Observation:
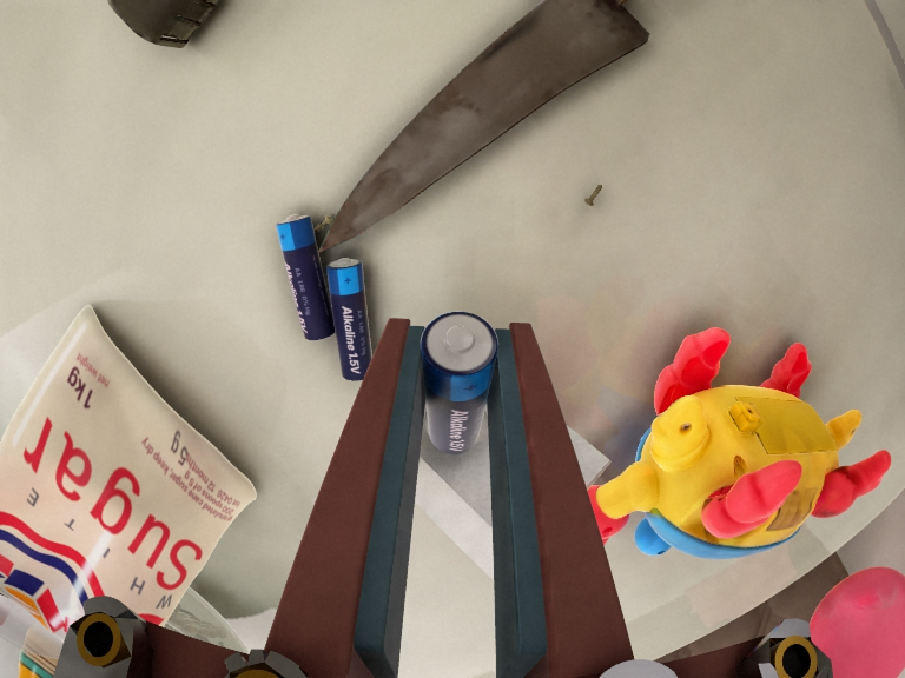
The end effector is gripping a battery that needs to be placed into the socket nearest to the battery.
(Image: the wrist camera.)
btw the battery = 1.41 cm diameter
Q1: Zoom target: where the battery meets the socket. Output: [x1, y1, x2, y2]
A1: [290, 250, 610, 570]
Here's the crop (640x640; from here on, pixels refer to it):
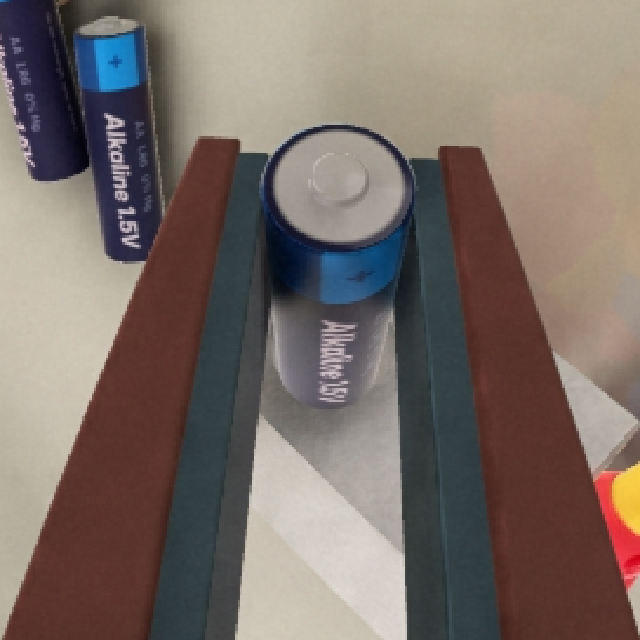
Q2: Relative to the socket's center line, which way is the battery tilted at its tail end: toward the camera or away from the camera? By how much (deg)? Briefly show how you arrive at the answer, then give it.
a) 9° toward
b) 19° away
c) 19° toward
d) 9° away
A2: If it were straight, the battery would be seen about 28° from end-on
It's seen about 19° from end-on
Its tail end leans 28 - 19 = 9° toward the camera, so its leading end points away from the camera
Final answer: a
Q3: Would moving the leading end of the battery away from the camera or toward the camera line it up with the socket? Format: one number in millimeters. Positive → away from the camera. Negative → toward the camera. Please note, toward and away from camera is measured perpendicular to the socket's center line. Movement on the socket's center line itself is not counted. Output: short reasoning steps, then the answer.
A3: Leading end at [327, 362], socket at [332, 341]
Gap along the axis ≈ 3.2 mm
Pushed straight in, it lands at [327, 373]
Its miss has a component of 32.0 px toward the camera
Scale that way ≈ 6.06 px/mm
Offset = 32.0 / 6.06 = 5.3 mm
Final answer: 5.3
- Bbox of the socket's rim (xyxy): [268, 288, 395, 398]
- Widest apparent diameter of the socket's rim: 127 px
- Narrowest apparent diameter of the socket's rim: 110 px
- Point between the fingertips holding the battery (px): [335, 243]
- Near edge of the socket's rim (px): [329, 398]
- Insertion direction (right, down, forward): [-0.02, 0.64, 0.77]
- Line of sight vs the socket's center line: 29°
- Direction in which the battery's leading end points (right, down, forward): [-0.02, 0.52, 0.86]
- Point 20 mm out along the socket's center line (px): [336, 265]
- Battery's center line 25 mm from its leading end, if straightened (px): [332, 262]
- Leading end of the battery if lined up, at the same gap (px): [332, 330]
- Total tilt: 9°
